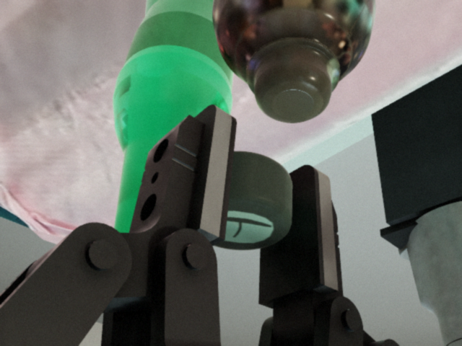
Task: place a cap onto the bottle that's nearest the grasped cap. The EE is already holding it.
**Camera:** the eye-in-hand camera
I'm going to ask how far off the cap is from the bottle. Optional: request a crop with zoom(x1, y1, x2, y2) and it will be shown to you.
zoom(120, 20, 400, 300)
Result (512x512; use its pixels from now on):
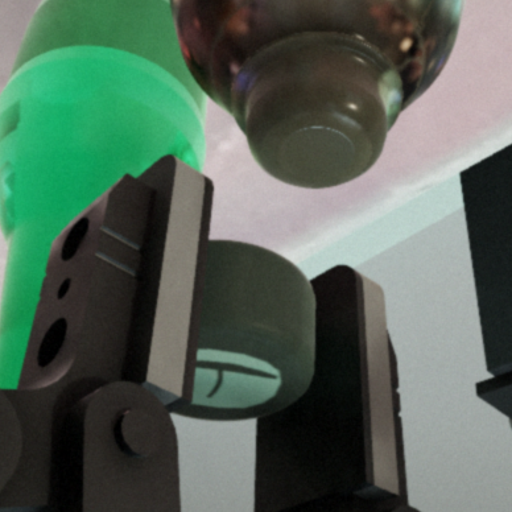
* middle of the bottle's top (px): (315, 155)
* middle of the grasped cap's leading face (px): (222, 294)
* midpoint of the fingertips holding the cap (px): (238, 281)
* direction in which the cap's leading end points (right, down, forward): [0.06, -0.81, 0.59]
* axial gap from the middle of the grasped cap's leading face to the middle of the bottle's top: 35.1 mm
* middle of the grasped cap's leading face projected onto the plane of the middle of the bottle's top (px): (234, 134)

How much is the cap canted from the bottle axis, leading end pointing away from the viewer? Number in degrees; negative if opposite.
0.1

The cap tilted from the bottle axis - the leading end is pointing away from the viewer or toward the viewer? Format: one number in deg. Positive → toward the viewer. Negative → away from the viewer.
-0.1

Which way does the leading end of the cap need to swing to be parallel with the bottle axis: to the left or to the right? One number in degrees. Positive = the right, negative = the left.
0.6

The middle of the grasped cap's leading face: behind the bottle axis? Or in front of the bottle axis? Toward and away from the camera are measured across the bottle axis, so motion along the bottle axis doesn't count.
in front

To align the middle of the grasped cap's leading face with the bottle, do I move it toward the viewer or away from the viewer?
away
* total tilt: 0.7°
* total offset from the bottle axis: 15.6 mm
